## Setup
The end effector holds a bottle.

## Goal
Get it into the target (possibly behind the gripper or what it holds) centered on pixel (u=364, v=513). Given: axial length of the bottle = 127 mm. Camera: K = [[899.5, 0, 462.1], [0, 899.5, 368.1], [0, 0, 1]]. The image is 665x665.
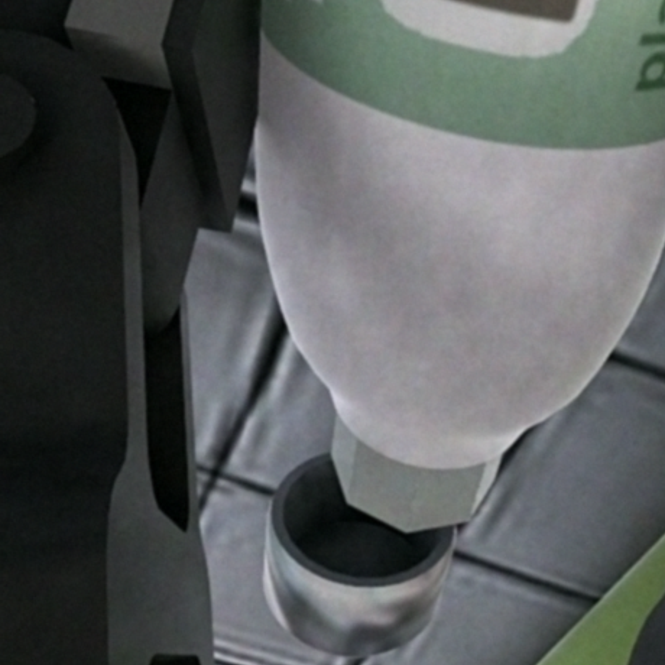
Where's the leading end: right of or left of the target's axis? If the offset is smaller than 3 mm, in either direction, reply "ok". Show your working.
Leading end at (413, 467), target at (364, 513)
Gap along the axis ≈ 12.7 mm
Pushed straight in, it lands at (401, 536)
Its miss has a component of 39.4 px right
Scale that way ≈ 7.6 px/mm
Offset = 39.4 / 7.6 = 5.2 mm
=> right

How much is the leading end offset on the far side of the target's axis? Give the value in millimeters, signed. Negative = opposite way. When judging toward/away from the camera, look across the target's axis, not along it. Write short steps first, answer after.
Leading end at (413, 467), target at (364, 513)
Gap along the axis ≈ 12.7 mm
Pushed straight in, it lands at (401, 536)
Its miss has a component of 17.4 px towards the camera
Scale that way ≈ 5.71 px/mm
Offset = 17.4 / 5.71 = 3.0 mm
=> -3.0

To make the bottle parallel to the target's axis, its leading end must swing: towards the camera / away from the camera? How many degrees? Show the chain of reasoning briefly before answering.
Leading end at (413, 467)
50 mm back along its center line: (489, 79)
If it were straight, that would be at (485, 64)
The difference has a component of 12.9 px towards the camera
At about 3.94 px/mm, that's 12.9 / 3.94 = 3.3 mm
Its back end leans asin(3.3 / 50) = 4° that way, so its leading end points away from the camera
=> towards, 4°

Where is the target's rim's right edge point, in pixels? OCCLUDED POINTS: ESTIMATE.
(445, 525)

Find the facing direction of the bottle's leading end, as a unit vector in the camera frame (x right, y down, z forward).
[-0.17, 0.74, 0.65]

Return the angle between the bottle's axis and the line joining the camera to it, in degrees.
42°

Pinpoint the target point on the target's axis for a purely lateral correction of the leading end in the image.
(374, 444)
